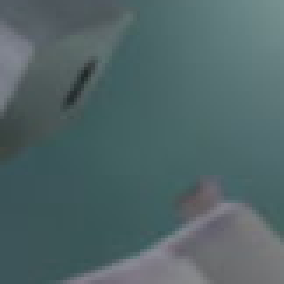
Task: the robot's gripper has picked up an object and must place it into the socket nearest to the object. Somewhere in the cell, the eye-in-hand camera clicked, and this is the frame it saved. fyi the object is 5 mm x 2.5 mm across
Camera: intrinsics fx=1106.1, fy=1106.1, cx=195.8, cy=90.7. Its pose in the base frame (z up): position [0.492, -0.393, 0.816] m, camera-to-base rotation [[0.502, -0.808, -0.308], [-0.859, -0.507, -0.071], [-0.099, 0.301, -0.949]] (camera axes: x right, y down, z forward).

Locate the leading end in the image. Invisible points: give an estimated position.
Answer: (194, 189)
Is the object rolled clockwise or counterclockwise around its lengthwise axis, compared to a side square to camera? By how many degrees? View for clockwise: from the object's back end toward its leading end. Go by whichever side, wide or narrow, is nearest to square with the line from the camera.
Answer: Unclear from this view: probably between 16° counterclockwise and 47° counterclockwise. I'd look again from closer, or from another side.
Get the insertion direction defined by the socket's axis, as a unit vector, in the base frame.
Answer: [0.00, 0.98, -0.22]
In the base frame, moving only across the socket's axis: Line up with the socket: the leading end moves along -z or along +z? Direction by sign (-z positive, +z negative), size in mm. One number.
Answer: -1.8
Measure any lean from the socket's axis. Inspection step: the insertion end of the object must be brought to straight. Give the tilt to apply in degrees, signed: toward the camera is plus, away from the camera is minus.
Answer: 8°
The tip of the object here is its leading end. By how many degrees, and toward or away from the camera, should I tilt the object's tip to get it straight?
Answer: 8 degrees, toward the camera.
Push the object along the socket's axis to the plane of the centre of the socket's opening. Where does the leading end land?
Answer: (73, 104)
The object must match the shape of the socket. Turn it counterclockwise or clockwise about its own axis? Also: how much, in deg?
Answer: Unclear from this view: probably between 20° clockwise and 10° counterclockwise. A closer look or another angle would help.
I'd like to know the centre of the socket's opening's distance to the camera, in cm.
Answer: 10.1 cm
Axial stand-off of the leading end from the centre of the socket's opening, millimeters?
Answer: 13.8 mm
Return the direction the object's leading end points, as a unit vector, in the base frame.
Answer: [0.29, 0.84, -0.45]
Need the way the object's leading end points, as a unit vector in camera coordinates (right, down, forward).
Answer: [-0.53, -0.80, 0.27]
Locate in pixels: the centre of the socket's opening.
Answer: (80, 83)
